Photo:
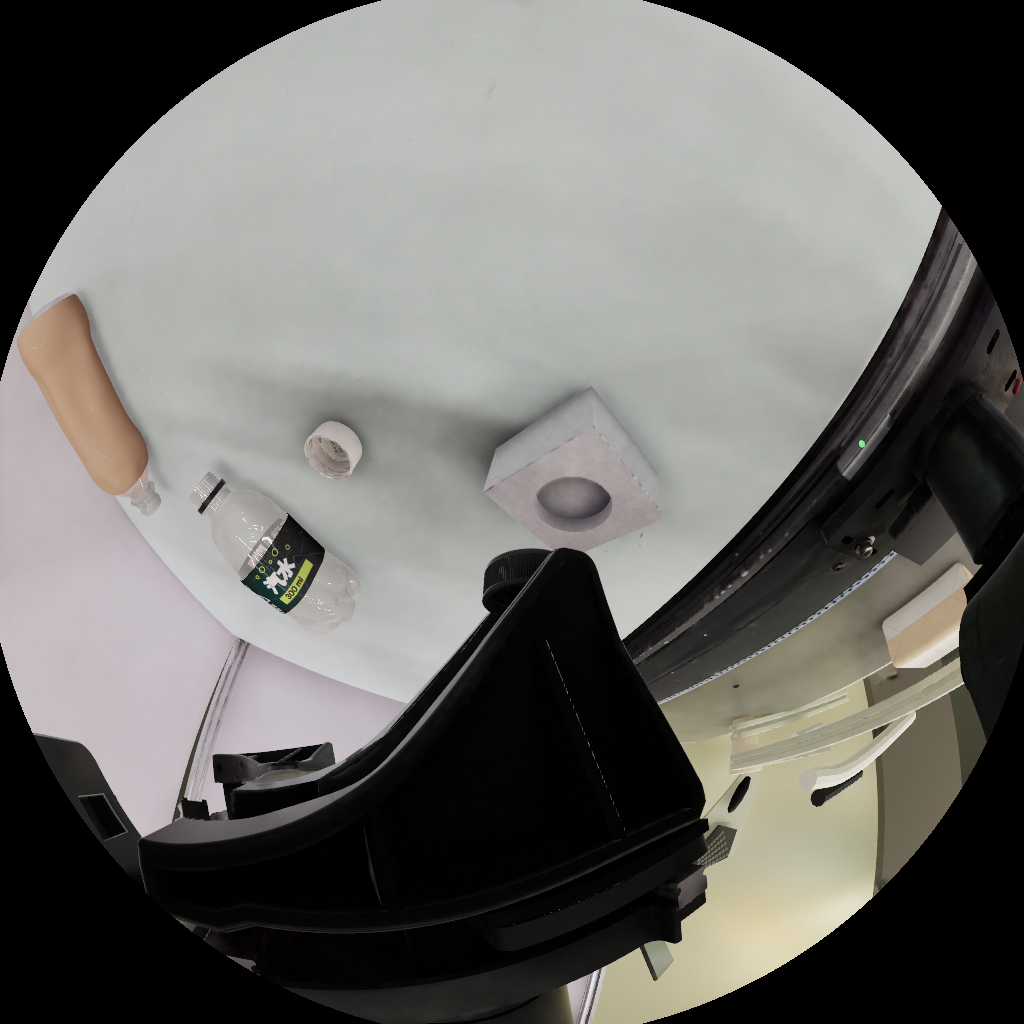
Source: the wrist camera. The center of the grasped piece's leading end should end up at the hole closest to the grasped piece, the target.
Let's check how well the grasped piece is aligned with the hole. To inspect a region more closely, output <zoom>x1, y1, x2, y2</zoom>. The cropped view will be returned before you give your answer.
<zoom>430, 420, 670, 660</zoom>
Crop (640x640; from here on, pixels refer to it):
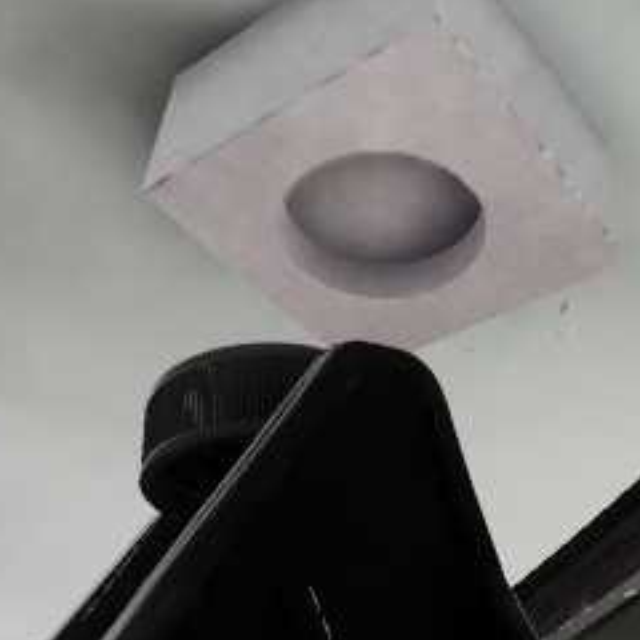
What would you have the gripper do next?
Tilt the grasped piece's back end 8° to the left and 6° toward the viewer, pivoting on its leading end. Move the grasped piece 13 mm to the right and 7 mm away from the viewer. Then push it straight in.
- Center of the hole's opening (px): (381, 230)
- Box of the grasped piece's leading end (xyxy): [148, 335, 382, 447]
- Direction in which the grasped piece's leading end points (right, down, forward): [0.01, -0.79, 0.61]
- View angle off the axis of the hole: 46°
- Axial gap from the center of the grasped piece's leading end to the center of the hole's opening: 37 mm
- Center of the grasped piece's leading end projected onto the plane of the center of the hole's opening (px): (296, 189)
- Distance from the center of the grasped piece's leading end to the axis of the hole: 15 mm
